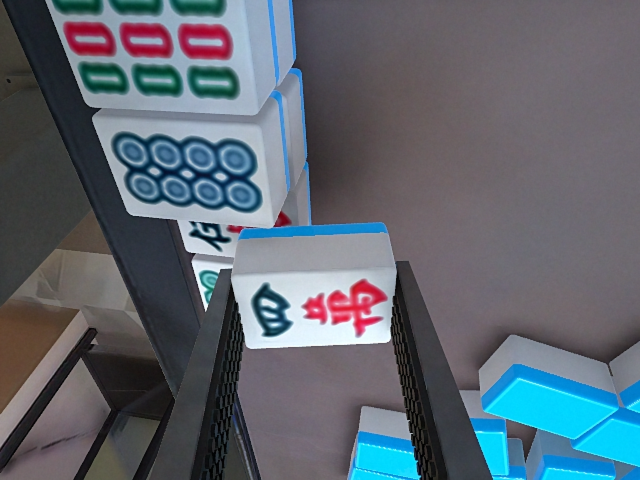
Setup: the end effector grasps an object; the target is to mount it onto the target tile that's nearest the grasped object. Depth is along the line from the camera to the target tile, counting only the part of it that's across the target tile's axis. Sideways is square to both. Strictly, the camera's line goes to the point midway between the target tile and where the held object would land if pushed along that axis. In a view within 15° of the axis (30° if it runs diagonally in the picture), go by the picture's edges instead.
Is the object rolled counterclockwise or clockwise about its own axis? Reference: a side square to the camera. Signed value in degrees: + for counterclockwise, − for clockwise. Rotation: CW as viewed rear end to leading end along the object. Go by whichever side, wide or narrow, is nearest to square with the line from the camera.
2
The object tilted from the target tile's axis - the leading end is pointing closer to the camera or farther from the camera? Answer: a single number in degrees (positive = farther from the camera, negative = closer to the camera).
6
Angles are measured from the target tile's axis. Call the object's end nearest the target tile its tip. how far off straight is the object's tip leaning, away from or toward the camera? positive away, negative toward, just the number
+6°
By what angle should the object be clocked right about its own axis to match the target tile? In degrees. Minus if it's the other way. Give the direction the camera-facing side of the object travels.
1
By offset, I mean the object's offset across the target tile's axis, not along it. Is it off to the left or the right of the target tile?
right
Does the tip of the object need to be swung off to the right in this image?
Yes.
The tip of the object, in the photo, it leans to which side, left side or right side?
left
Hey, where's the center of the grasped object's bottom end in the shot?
x=314, y=261
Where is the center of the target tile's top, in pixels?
x=235, y=225
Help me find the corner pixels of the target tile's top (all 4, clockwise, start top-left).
x=163, y=181, x=296, y=193, x=301, y=267, x=185, y=253
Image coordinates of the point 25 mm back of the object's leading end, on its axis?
x=316, y=311
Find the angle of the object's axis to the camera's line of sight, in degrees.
42°
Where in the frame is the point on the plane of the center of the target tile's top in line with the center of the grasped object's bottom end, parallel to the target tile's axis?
x=320, y=241
